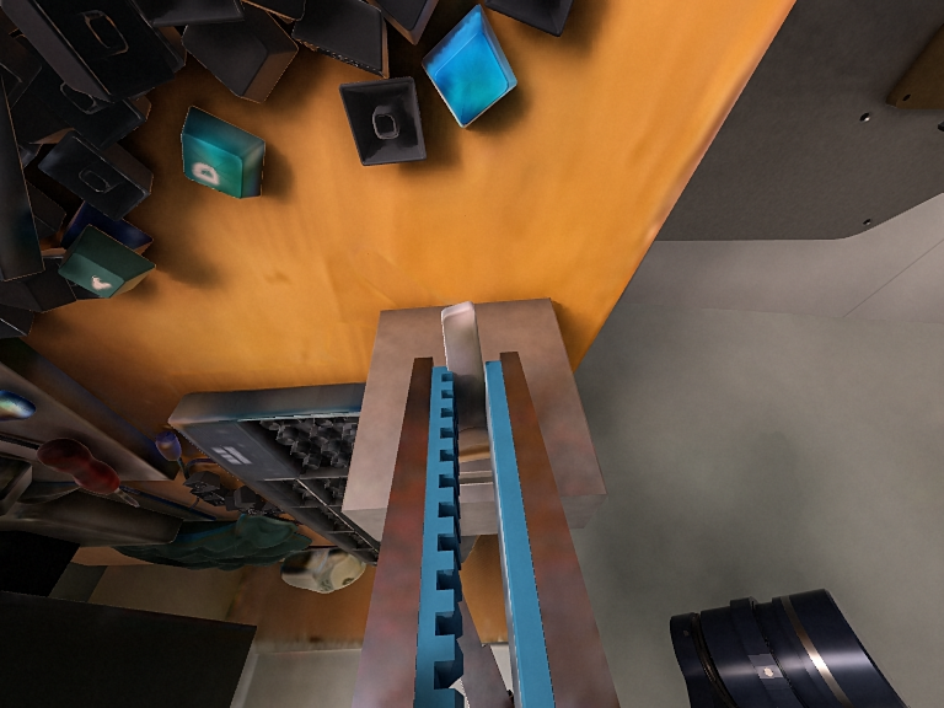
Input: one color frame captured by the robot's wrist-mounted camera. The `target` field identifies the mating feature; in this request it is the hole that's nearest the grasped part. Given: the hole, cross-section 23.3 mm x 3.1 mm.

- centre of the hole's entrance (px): [477, 477]
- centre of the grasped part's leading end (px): [476, 457]
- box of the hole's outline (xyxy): [437, 469, 518, 485]
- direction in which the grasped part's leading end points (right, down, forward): [0.05, 0.63, 0.77]
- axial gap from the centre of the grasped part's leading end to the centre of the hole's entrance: 2 mm
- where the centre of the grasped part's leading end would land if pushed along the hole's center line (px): [476, 459]

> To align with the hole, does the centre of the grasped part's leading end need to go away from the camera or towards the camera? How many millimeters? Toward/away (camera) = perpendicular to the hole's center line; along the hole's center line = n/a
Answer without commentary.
towards, 5 mm

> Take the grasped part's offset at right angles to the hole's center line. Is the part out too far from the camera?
Yes

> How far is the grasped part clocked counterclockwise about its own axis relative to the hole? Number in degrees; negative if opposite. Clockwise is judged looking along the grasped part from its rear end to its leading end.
+6.8

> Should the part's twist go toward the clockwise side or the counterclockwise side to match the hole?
clockwise

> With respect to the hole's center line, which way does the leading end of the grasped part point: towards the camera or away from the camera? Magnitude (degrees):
away, 1.0°

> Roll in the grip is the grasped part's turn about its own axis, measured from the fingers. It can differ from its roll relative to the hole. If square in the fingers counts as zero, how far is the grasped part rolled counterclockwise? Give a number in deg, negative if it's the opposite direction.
+6.3

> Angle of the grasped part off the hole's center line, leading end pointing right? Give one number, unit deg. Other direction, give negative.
-0.7

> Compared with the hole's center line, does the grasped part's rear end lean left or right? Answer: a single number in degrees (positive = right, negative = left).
+0.7

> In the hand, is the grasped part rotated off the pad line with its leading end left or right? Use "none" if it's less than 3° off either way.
none
